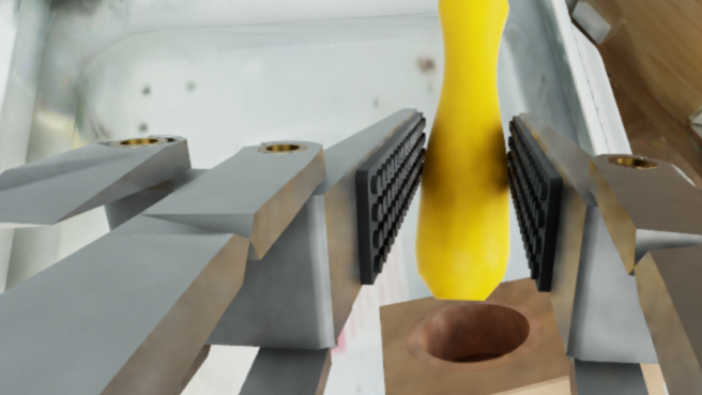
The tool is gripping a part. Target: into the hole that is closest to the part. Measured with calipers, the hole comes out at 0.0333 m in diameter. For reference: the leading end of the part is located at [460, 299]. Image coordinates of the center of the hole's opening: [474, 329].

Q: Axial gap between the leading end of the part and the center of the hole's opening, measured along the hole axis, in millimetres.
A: 11 mm
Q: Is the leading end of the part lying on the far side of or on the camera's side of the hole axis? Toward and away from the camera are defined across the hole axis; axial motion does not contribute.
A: camera's side
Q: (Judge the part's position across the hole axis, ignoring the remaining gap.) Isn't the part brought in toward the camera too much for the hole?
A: Yes
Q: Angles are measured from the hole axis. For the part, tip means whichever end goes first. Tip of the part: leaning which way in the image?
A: Left
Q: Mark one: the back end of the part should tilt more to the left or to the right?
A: left
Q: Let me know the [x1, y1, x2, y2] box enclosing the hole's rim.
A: [418, 304, 529, 362]
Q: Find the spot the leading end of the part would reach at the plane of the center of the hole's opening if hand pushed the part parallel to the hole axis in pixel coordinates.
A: [464, 334]
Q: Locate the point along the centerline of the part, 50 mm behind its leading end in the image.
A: [465, 139]
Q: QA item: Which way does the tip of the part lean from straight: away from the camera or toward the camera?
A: The tip leans 27° toward the camera.
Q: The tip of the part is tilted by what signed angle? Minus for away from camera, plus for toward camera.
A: +27°
